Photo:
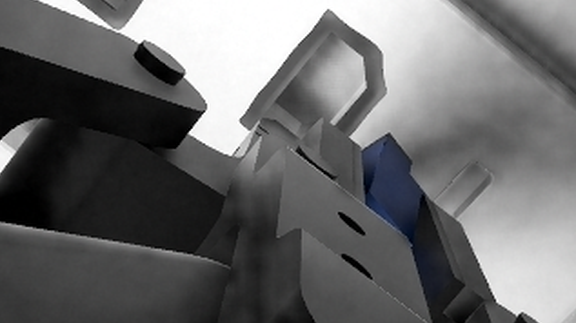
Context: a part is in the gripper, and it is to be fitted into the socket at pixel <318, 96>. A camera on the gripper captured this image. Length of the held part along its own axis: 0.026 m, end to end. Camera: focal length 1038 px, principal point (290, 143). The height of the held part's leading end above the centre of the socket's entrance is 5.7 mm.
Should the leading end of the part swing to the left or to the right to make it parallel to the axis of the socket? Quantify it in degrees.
0.5 degrees left

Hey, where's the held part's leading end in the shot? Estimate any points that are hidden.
(362, 178)

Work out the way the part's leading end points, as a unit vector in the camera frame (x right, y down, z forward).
[0.20, -0.40, 0.89]

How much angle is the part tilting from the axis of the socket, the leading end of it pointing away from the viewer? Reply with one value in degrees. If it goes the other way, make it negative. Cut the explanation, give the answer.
-6.8

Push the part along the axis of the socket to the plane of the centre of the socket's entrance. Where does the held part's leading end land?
(365, 166)

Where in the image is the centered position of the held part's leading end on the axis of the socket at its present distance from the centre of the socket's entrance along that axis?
(313, 106)

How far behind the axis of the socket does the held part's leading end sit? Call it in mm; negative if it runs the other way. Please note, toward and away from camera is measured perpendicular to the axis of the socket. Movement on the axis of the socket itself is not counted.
8.3

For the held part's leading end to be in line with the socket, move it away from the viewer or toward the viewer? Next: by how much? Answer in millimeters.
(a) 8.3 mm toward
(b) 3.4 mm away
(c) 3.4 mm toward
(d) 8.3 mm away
a

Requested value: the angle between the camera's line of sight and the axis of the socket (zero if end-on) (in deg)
16.8

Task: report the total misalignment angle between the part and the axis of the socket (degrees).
6.8
